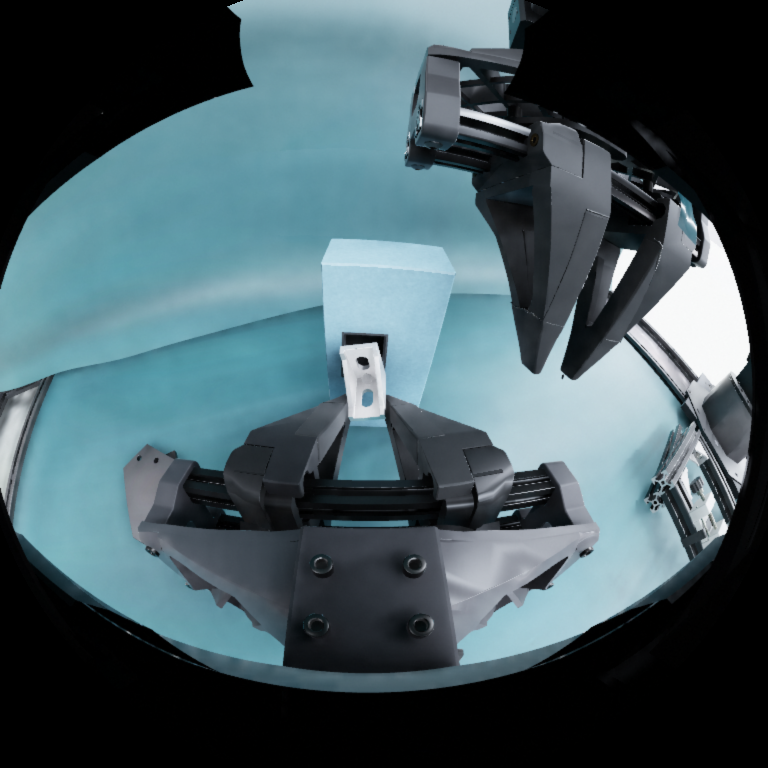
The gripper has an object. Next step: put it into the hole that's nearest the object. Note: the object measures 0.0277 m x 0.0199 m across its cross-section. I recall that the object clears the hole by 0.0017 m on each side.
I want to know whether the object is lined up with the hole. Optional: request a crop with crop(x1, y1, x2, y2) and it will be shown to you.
crop(300, 280, 450, 430)
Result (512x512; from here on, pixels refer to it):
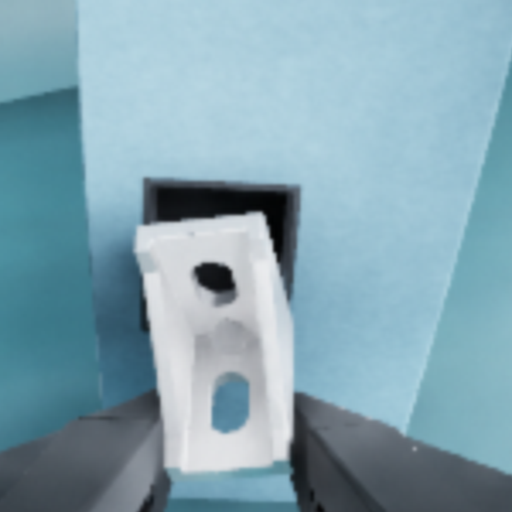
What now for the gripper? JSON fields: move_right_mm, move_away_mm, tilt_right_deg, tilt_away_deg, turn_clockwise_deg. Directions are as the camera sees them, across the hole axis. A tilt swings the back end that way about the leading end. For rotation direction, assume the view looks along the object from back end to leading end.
{"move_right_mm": 0.0, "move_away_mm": 2.6, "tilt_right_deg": -1, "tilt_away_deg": -8, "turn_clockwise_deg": 13}
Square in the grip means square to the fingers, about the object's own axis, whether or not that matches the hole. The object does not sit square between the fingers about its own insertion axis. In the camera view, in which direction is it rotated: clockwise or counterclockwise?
Counterclockwise
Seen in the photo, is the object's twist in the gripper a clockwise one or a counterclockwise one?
It's a counterclockwise twist.
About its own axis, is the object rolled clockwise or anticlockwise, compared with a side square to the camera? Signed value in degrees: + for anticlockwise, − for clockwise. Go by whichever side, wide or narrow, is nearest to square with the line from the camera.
12
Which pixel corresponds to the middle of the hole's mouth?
(217, 264)
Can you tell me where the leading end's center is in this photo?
(217, 277)
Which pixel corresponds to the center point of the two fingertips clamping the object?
(232, 413)
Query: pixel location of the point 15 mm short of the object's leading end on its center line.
(214, 358)
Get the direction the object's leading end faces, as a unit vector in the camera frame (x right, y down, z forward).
[-0.02, -0.83, 0.56]
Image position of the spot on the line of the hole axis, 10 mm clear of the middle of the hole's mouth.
(215, 308)
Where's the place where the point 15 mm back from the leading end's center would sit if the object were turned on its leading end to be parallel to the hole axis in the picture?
(214, 350)
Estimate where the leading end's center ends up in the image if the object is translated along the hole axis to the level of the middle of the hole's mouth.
(218, 252)
